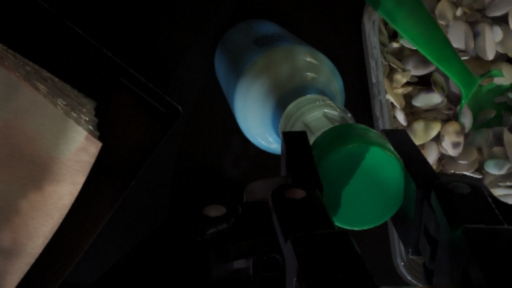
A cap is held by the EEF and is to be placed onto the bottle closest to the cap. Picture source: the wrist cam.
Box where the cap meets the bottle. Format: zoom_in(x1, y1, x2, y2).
zoom_in(290, 90, 420, 220)
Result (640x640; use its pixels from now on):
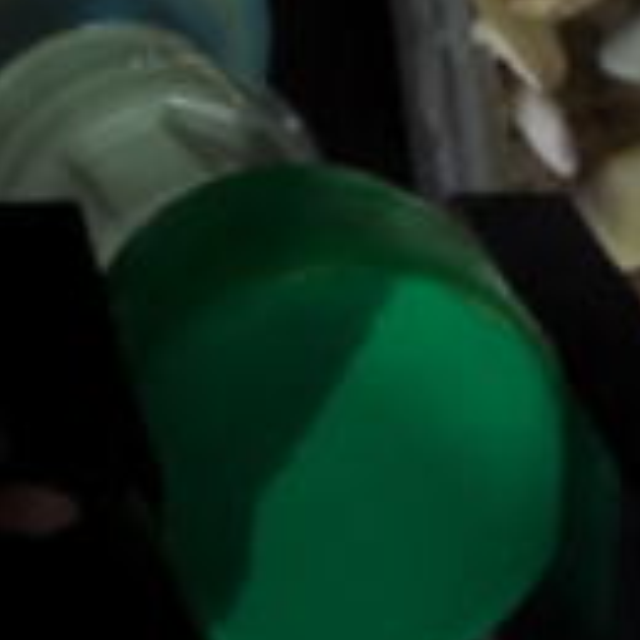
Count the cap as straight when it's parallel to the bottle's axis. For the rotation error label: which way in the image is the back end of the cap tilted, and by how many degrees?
Left, 7°
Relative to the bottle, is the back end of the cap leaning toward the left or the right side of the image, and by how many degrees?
Toward the left side, 7 degrees
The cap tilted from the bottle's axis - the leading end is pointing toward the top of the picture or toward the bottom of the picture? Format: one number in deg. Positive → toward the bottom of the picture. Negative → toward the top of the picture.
2
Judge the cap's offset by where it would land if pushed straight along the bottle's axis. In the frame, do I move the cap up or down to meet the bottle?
down
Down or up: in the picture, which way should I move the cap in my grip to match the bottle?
down
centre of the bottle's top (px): (225, 321)
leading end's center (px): (284, 366)
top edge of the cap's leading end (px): (294, 160)
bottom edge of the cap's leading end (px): (274, 563)
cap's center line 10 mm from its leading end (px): (317, 424)
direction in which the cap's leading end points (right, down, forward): [-0.03, -0.29, 0.96]
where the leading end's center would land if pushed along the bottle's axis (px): (222, 295)
